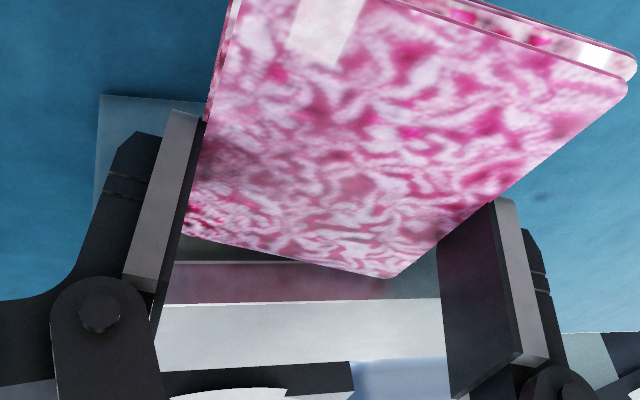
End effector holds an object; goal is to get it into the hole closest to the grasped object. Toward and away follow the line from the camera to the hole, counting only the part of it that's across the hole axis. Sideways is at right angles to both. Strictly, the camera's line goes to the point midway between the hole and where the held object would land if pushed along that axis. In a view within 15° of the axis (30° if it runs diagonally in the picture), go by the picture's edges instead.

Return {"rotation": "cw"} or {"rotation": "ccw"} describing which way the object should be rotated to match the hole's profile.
{"rotation": "ccw"}
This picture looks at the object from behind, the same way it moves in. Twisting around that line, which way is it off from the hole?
Clockwise.
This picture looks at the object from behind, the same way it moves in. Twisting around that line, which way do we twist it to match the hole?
Counterclockwise.
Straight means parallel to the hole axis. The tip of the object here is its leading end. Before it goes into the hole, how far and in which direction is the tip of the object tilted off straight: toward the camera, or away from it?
6.6° away from the camera
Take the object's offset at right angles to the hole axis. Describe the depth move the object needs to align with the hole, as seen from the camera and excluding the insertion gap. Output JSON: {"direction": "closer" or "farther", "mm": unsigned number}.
{"direction": "farther", "mm": 1.7}
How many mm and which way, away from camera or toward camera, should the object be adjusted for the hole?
1.7 mm away from the camera.
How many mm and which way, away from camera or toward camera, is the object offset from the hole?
1.7 mm toward the camera.
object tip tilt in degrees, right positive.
-3.9
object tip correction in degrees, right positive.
3.9
